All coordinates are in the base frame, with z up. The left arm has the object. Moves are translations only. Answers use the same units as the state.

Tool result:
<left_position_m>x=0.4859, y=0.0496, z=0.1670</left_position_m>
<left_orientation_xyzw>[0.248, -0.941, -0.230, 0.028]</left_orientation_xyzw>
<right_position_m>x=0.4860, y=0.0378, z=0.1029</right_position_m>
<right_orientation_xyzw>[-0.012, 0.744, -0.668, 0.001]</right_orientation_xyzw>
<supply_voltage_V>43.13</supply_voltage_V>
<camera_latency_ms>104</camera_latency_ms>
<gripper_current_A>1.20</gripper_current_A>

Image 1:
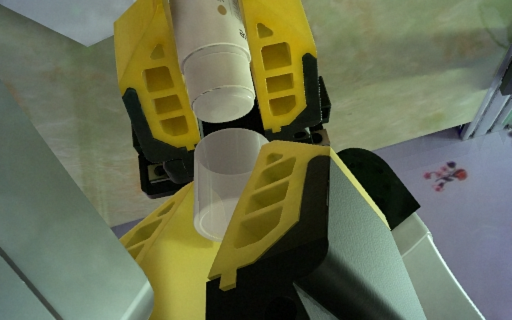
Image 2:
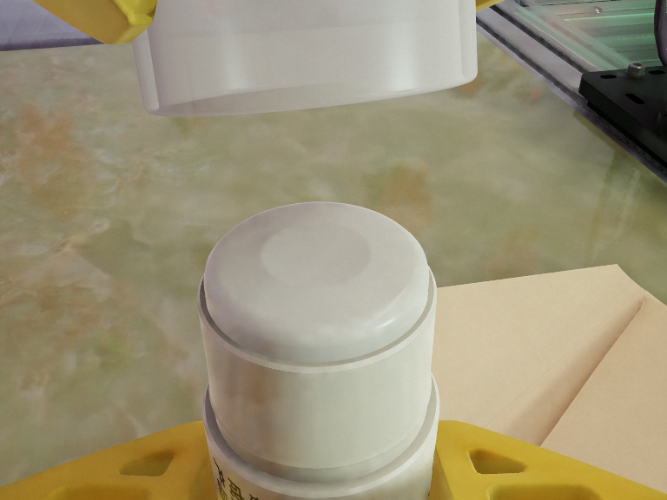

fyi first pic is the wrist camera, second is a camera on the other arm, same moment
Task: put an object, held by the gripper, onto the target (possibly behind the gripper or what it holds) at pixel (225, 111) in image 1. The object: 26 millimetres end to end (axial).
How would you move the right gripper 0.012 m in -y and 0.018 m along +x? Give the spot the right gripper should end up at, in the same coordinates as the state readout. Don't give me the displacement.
x=0.5040, y=0.0258, z=0.1029
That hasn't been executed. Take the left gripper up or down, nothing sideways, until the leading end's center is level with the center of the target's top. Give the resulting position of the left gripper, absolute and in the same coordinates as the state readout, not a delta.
x=0.4859, y=0.0496, z=0.1518
